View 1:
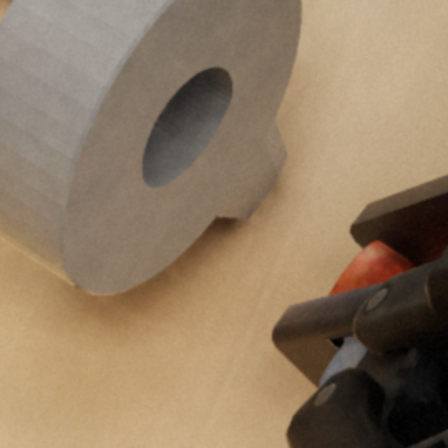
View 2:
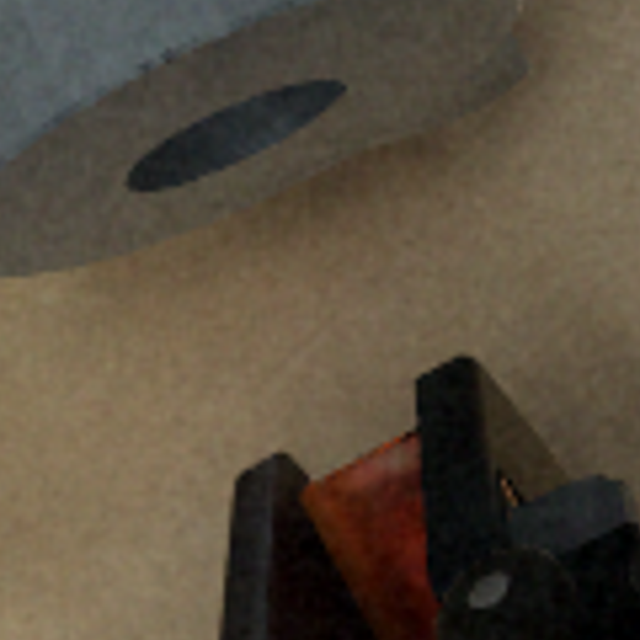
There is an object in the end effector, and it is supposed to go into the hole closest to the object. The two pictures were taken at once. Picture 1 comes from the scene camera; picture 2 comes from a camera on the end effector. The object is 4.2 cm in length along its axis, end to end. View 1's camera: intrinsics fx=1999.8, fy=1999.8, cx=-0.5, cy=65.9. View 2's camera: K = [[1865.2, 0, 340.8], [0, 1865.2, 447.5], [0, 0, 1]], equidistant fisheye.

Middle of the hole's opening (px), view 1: (188, 126)
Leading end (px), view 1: (346, 286)
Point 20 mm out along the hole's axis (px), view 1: (287, 183)
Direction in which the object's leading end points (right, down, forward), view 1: [-0.77, -0.50, 0.39]
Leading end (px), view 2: (380, 446)
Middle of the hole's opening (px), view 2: (236, 135)
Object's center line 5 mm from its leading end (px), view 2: (402, 488)
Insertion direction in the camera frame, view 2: [-0.42, -0.90, 0.09]
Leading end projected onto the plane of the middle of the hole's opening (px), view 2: (250, 166)
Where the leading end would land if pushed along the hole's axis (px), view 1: (181, 188)
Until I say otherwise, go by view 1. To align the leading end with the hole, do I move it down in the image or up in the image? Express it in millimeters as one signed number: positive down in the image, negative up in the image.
-10
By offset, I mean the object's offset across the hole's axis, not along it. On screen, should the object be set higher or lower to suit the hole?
higher
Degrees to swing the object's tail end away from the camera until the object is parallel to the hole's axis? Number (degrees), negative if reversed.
-7
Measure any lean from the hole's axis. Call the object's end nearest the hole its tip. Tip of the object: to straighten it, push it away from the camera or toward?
Away
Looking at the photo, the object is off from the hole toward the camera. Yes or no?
No
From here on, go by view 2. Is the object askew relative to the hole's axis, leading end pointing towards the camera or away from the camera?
Towards
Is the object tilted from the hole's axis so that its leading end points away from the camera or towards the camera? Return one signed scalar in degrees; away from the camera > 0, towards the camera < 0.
-7
